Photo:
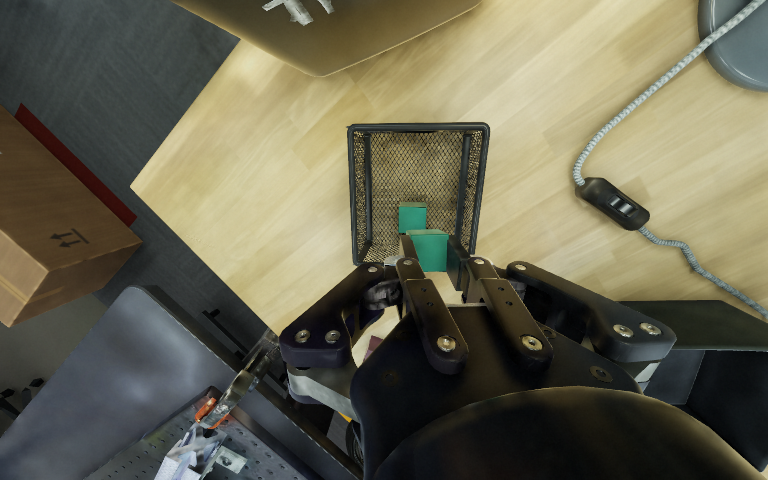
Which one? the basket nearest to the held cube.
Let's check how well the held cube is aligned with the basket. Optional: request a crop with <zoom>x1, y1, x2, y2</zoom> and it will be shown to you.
<zoom>200, 0, 600, 400</zoom>
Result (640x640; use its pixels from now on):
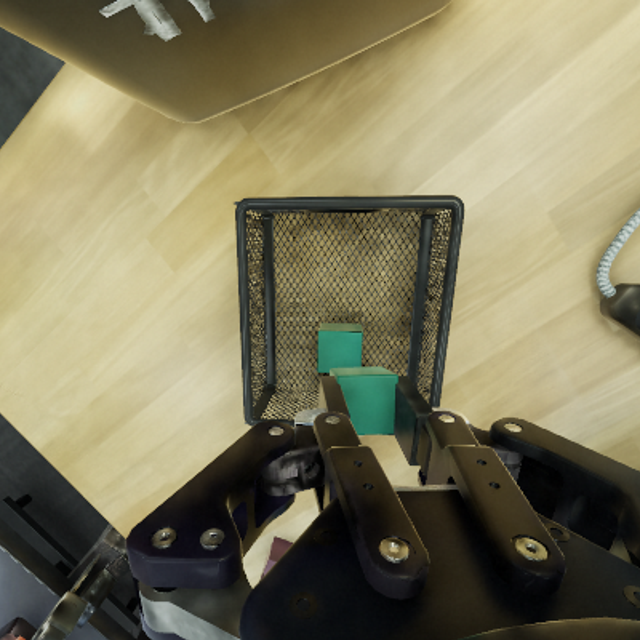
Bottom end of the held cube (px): (355, 393)
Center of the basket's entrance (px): (340, 326)
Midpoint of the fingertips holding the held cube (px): (362, 395)
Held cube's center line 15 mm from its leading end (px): (361, 400)
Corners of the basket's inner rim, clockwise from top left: (243, 208), (454, 205), (427, 429), (251, 420)
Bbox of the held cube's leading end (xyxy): [328, 366, 383, 420]
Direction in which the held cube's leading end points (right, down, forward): [-0.03, -0.18, 0.98]
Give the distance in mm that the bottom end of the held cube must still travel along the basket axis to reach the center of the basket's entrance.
Can't tell exactly from nearly end-on: roughly 0 to 19 mm. A look from the side would settle it.
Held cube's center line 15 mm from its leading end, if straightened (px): (356, 405)
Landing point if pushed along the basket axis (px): (355, 386)
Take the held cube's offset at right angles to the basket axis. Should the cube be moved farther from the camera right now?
No
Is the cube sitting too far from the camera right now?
Yes
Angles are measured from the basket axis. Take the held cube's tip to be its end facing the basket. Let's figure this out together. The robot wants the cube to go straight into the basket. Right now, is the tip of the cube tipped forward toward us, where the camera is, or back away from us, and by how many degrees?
Back away from us, 8.5 degrees.
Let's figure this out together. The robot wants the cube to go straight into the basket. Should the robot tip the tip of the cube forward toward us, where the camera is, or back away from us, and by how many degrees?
Forward toward us, 8.5 degrees.
